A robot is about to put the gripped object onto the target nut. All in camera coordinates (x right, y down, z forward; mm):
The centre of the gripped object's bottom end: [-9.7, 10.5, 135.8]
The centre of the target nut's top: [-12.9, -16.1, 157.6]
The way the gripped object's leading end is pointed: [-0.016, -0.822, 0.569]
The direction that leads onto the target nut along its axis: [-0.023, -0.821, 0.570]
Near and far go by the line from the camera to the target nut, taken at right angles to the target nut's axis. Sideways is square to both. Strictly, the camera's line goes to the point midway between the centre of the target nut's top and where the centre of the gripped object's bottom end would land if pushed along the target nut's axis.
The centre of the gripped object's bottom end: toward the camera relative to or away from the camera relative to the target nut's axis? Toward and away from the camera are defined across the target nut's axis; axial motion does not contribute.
toward
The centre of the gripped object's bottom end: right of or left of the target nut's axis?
right
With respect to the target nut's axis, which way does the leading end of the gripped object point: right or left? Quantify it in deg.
0°
